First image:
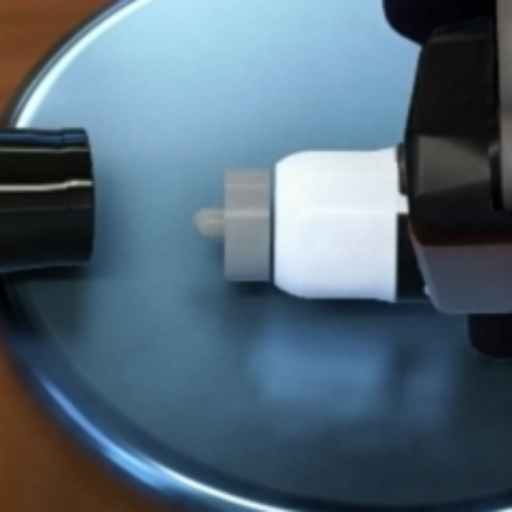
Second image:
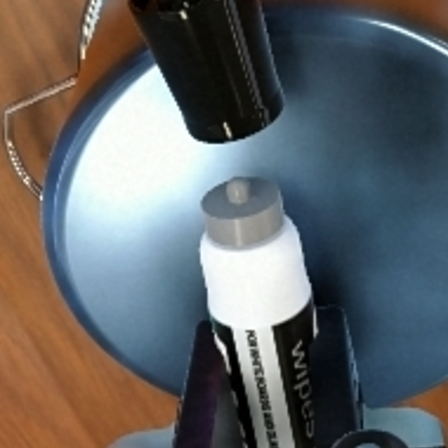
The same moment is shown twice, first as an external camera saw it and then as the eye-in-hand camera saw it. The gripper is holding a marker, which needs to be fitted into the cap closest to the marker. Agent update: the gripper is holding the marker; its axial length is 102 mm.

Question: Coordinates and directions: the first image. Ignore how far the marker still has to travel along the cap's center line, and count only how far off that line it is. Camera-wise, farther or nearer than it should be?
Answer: Nearer

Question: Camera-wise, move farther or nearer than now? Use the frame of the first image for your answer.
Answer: Farther

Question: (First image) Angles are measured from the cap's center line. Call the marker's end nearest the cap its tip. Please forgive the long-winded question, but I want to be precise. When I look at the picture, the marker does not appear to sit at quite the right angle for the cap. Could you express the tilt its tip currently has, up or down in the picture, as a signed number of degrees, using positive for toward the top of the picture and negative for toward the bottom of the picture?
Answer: +2°

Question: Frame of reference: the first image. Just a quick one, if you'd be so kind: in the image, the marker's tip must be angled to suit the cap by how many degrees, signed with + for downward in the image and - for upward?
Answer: +2°

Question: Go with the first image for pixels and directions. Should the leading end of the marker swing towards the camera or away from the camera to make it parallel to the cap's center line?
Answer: towards

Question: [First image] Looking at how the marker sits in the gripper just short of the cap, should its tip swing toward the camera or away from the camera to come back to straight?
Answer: Its tip should swing 9° toward the camera.
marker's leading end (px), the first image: [192, 224]
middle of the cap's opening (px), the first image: [86, 196]
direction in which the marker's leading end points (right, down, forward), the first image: [-1.00, 0.00, 0.08]
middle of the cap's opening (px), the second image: [236, 114]
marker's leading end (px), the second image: [236, 177]
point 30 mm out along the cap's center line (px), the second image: [289, 264]
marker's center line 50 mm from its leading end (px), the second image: [284, 420]
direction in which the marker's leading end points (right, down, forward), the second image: [-0.17, -0.90, -0.40]
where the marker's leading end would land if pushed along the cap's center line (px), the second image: [213, 116]
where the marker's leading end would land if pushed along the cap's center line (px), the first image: [89, 227]

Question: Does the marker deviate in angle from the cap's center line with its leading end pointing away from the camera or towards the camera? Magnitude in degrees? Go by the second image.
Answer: away, 4 degrees

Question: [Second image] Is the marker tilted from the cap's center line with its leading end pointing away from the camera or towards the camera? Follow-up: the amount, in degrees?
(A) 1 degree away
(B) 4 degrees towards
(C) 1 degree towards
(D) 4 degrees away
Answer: D

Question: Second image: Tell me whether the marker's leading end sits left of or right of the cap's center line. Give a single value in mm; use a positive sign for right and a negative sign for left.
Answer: -3
